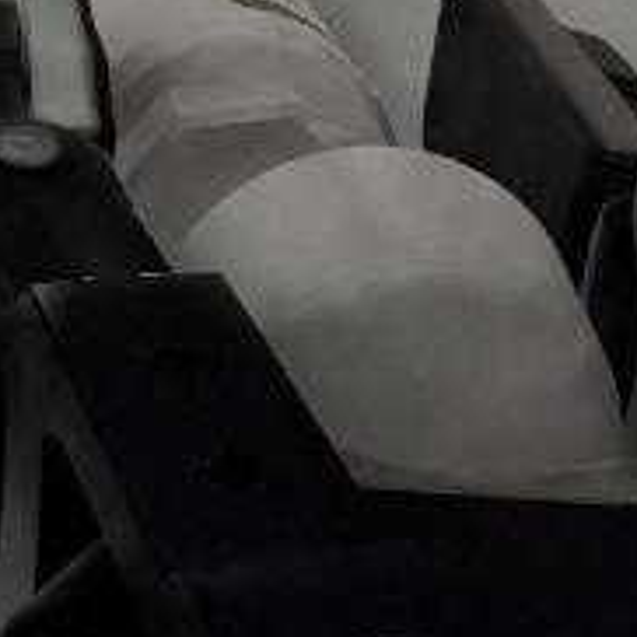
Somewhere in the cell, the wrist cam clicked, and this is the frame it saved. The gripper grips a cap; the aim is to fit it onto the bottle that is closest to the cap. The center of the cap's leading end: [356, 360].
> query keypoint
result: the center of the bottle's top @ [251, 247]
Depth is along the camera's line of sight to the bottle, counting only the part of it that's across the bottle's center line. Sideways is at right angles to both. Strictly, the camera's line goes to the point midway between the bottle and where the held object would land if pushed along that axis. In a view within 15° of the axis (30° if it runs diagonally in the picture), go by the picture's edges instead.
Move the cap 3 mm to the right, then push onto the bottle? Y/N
No. That move goes the wrong way. Tilt the cap's rear end 4° to the right and 6° nearer to the camera, pivoting on its leading end. Move the cap 3 mm to the left. Then guide it straight on.
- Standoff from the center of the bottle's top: 30 mm
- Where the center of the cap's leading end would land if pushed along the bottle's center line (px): [277, 233]
